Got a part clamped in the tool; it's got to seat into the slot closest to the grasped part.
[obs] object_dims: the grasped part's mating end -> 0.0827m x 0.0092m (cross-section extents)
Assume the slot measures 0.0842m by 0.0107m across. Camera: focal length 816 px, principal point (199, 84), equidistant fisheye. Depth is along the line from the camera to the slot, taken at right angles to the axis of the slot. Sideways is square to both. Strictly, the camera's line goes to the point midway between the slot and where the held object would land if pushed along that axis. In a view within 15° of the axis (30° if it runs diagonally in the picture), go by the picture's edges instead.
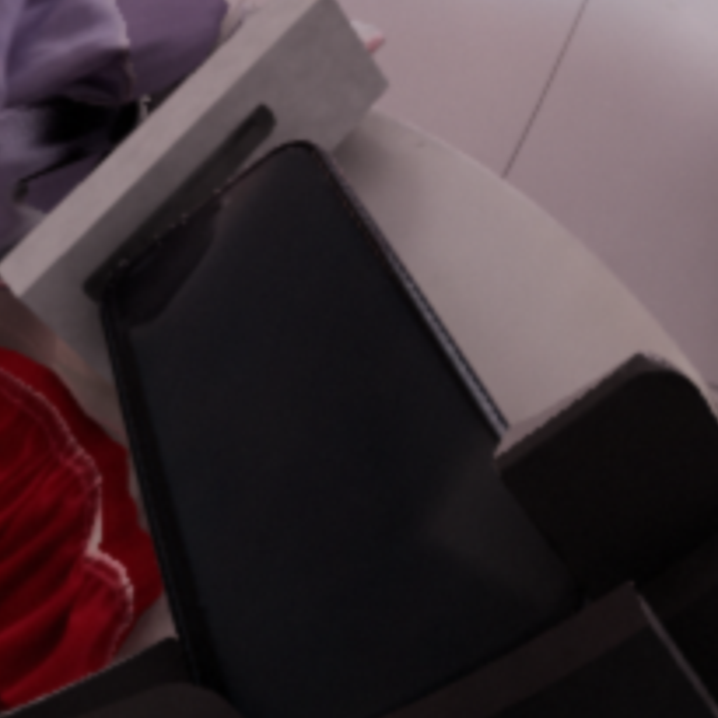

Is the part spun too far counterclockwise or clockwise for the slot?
Counterclockwise

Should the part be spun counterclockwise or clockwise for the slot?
Clockwise

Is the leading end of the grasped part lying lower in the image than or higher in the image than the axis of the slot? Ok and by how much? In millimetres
0.3 mm lower

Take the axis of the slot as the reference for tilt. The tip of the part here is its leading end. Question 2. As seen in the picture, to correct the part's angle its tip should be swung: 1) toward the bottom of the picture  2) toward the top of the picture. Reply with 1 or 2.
1
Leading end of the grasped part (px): (201, 212)
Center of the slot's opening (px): (183, 203)
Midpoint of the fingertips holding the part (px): (351, 571)
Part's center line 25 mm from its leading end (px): (223, 266)
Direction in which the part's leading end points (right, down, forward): [-0.24, -0.47, 0.85]
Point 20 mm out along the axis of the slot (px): (214, 217)
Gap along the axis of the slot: 13.2 mm
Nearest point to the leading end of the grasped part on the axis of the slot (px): (203, 212)
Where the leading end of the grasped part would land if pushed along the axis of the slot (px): (182, 203)
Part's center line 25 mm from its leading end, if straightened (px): (244, 232)
